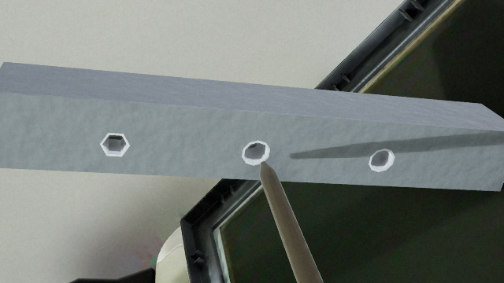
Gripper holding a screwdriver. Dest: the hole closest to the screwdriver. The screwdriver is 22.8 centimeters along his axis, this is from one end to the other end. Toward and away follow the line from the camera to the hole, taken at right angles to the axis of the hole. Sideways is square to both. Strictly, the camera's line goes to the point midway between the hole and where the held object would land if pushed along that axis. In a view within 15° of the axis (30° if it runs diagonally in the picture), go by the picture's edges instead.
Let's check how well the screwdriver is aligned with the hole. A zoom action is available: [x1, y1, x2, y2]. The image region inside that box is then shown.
[210, 120, 310, 220]
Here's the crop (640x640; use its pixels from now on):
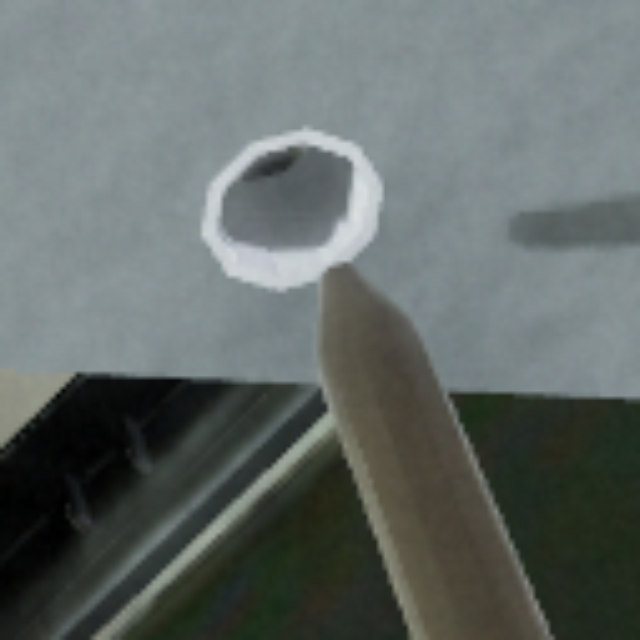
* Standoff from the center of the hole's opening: 5 mm
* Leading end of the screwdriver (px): (340, 283)
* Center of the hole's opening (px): (292, 210)
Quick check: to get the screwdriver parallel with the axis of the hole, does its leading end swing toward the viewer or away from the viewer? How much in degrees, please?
Toward, 4°
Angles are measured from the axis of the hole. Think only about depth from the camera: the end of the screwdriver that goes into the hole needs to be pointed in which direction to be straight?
Toward the camera
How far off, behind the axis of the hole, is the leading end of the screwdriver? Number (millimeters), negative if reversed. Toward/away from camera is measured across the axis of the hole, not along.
2
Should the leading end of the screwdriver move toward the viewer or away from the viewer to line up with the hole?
Toward
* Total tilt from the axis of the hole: 5°
